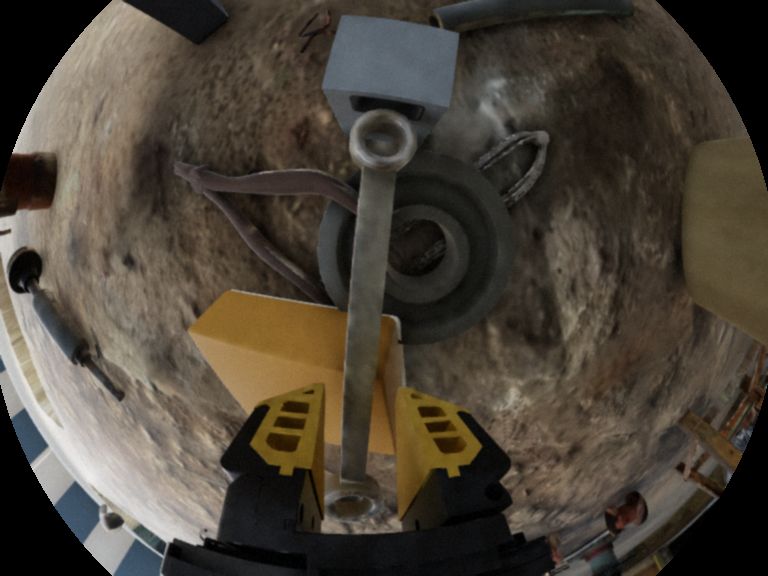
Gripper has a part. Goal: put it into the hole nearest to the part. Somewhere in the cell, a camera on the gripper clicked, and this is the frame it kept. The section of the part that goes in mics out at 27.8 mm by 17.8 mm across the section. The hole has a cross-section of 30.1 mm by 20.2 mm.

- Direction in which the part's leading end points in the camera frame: [0.08, -0.99, -0.15]
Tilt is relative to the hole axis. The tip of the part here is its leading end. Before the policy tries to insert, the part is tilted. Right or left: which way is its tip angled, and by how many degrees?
Left, 4 degrees
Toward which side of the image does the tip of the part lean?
Left
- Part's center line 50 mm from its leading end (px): [374, 224]
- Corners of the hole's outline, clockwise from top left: [352, 95], [423, 106], [416, 120], [355, 110]
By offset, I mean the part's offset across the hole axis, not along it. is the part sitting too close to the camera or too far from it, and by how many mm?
too close to the camera, 2.5 mm
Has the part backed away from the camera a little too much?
No
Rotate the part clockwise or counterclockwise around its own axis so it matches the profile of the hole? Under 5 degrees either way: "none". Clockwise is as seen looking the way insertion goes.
Counterclockwise
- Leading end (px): [384, 115]
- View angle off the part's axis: 62 degrees
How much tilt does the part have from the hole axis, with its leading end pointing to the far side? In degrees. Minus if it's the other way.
8
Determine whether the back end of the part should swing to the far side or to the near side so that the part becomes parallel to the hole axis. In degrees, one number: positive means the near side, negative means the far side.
-8
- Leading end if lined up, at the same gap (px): [385, 117]
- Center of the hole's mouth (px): [387, 108]
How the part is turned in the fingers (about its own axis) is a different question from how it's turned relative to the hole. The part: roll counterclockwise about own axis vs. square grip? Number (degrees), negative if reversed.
-4
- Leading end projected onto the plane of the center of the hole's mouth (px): [386, 106]
